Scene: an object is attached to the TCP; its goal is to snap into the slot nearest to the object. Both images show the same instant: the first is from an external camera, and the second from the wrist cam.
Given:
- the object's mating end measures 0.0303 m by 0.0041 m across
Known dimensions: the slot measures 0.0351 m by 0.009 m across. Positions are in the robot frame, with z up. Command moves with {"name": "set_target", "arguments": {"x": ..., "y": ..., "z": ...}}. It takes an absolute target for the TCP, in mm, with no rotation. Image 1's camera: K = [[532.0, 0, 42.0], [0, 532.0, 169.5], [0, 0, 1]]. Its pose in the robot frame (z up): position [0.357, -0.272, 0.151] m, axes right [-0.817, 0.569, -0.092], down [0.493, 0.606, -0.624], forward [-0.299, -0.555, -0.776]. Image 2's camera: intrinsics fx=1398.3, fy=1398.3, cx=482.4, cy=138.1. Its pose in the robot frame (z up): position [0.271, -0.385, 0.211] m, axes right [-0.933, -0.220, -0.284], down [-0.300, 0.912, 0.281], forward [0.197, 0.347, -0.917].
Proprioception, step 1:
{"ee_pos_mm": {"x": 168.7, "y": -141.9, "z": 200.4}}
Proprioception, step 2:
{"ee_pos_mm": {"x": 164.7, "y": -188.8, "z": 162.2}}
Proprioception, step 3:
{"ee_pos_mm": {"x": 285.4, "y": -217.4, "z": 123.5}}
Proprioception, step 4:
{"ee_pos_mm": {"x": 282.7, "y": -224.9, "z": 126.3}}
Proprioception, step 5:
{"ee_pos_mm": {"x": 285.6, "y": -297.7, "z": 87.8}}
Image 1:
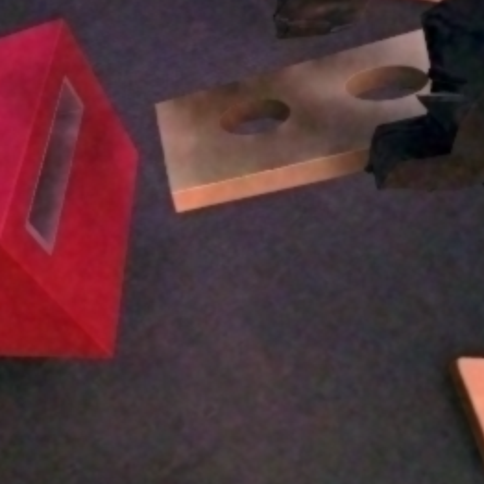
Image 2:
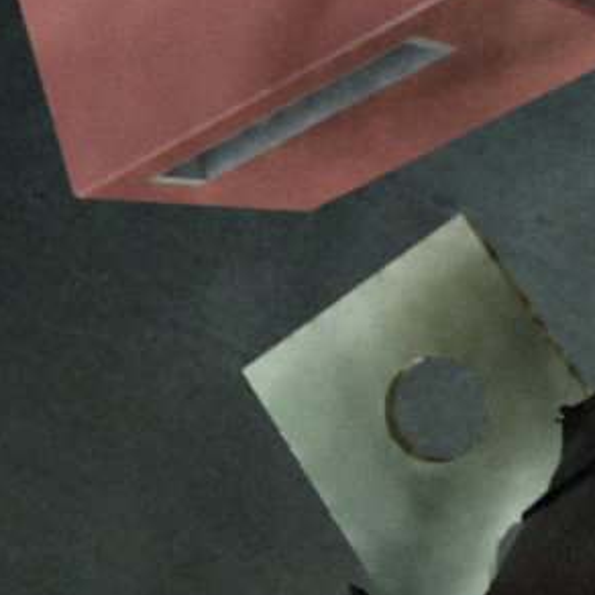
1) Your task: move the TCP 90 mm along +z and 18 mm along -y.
{"name": "set_target", "arguments": {"x": 285.6, "y": -315.7, "z": 177.8}}

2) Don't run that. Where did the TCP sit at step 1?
{"x": 168.7, "y": -141.9, "z": 200.4}

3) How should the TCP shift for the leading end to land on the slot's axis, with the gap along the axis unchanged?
{"name": "set_target", "arguments": {"x": 285.1, "y": -299.2, "z": 89.5}}
